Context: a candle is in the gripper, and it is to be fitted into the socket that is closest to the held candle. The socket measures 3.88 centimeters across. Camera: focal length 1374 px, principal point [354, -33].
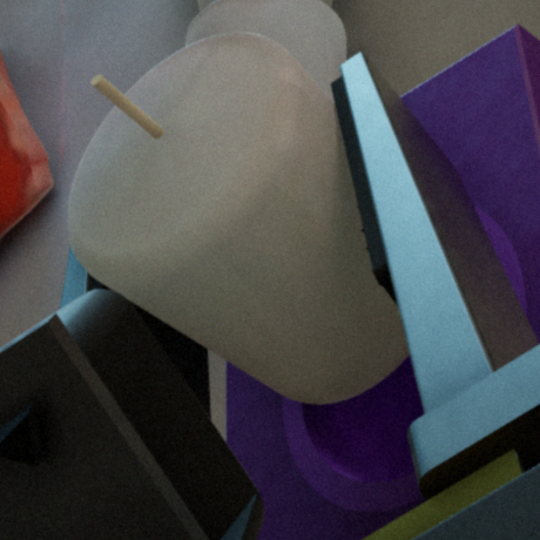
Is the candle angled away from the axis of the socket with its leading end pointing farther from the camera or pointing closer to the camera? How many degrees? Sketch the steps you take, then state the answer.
If it were straight, the candle would be seen about 49° from end-on
It's seen about 48° from end-on
Its back end leans 49 - 48 = 1° closer to the camera, so its leading end points farther from the camera
So: farther, 1°

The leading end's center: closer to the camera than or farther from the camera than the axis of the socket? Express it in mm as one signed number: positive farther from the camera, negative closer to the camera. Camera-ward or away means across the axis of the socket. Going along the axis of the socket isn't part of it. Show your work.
Leading end at [355, 299], socket at [396, 345]
Gap along the axis ≈ 6.2 mm
Pushed straight in, it lands at [383, 314]
Its miss has a component of 26.1 px farther from the camera
Scale that way ≈ 4.64 px/mm
Offset = 26.1 / 4.64 = 5.6 mm
So: 5.6

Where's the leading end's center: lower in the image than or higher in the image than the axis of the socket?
higher

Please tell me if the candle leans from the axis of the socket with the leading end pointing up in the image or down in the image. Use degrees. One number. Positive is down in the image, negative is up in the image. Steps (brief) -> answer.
Leading end at [355, 299]
50 mm back along its center line: [130, 110]
If it were straight, that would be at [93, 158]
The difference has a component of 59.4 px up in the image
At about 7.97 px/mm, that's 59.4 / 7.97 = 7.5 mm
Its back end leans asin(7.5 / 50) = 9° that way, so its leading end points down in the image
So: 9

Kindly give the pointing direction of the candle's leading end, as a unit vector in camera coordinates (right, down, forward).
[0.58, 0.61, 0.54]

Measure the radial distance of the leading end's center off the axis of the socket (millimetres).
6.4 mm
